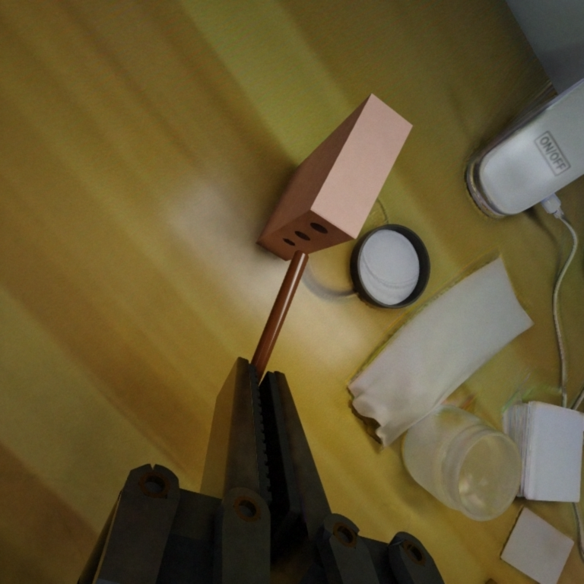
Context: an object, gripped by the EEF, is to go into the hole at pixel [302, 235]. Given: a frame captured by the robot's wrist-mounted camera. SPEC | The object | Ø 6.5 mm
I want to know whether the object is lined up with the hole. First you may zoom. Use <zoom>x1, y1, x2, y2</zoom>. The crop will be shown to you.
<zoom>250, 220, 350, 320</zoom>
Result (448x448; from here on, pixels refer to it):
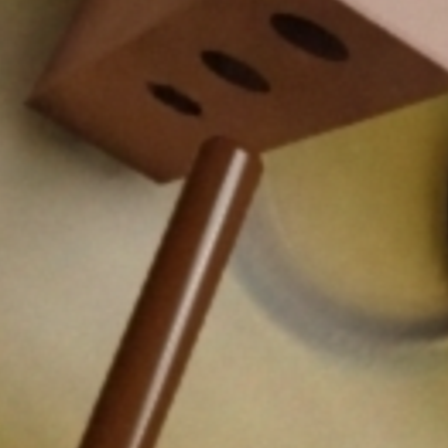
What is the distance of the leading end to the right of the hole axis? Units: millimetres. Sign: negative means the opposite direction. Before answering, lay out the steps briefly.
Leading end at (235, 147), hole at (235, 71)
Gap along the axis ≈ 8.4 mm
Pushed straight in, it lands at (275, 71)
Its miss has a component of 35.5 px right
Scale that way ≈ 10.5 px/mm
Offset = 35.5 / 10.5 = 3.4 mm
Answer: +3.4
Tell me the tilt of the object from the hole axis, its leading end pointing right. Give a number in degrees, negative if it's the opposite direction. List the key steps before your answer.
Leading end at (235, 147)
20 mm back along its center line: (157, 345)
If it were straight, that would be at (136, 335)
The difference has a component of 22.5 px right
At about 10.98 px/mm, that's 22.5 / 10.98 = 2.0 mm
Its tail end leans asin(2.0 / 20) = 6° that way, so its leading end points left
Answer: -6
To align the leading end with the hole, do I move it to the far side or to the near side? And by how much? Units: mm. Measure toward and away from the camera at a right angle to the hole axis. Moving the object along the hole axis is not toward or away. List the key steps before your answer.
Leading end at (235, 147), hole at (235, 71)
Gap along the axis ≈ 8.4 mm
Pushed straight in, it lands at (275, 71)
Its miss has a component of 19.0 px to the near side
Scale that way ≈ 3.27 px/mm
Offset = 19.0 / 3.27 = 5.8 mm
Answer: 5.8 mm to the far side
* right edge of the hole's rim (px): (270, 90)
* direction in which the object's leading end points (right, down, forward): [0.36, -0.92, 0.16]
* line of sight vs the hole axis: 72°
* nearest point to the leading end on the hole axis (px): (196, 145)
